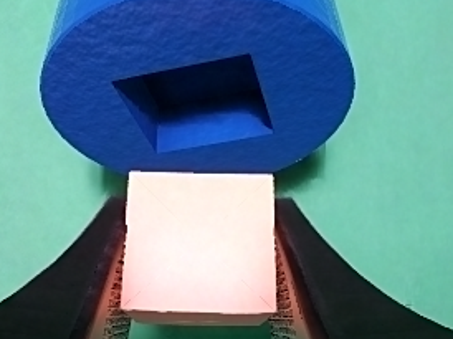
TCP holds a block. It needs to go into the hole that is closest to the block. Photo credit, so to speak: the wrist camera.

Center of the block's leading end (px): (200, 195)
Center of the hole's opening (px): (197, 109)
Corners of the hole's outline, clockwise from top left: (110, 81), (250, 53), (274, 133), (156, 153)
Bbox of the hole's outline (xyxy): [110, 53, 274, 153]
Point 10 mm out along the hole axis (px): (198, 139)
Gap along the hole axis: 28.2 mm
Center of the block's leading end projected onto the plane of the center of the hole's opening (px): (199, 101)
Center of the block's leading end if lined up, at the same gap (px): (199, 201)
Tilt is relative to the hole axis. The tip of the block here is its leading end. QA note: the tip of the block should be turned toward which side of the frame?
Left
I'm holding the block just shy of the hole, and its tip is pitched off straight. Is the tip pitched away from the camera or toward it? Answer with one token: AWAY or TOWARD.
TOWARD
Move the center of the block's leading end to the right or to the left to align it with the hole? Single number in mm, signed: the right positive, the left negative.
-0.4
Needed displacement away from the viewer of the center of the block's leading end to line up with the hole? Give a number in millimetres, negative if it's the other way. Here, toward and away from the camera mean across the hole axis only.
3.2
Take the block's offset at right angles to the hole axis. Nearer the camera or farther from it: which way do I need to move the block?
Farther from it.
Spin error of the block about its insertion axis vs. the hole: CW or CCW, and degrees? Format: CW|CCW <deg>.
CW 16
